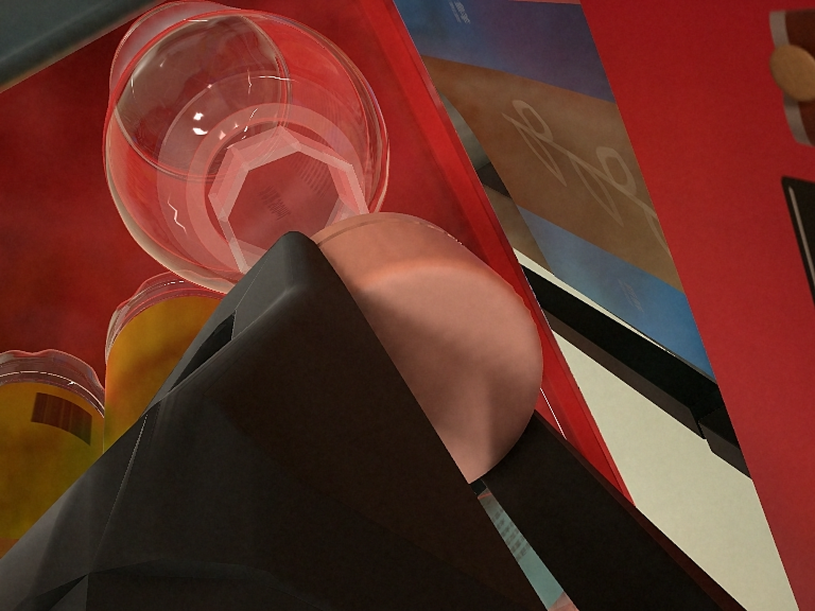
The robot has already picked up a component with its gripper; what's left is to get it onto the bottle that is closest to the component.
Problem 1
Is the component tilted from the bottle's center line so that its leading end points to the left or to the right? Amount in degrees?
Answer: 0.5 degrees right
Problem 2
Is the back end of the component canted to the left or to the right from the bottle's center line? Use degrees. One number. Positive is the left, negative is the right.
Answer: 0.5
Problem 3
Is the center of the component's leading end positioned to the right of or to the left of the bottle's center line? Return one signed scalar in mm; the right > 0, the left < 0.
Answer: 4.3
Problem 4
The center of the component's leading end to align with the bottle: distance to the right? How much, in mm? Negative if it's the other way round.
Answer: -4.3
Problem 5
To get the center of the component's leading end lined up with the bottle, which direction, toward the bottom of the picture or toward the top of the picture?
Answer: up
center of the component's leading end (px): [377, 325]
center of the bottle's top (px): [296, 218]
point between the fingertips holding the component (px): [366, 335]
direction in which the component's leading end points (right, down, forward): [-0.28, -0.32, 0.91]
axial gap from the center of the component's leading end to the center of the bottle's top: 33.3 mm
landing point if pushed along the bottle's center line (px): [324, 254]
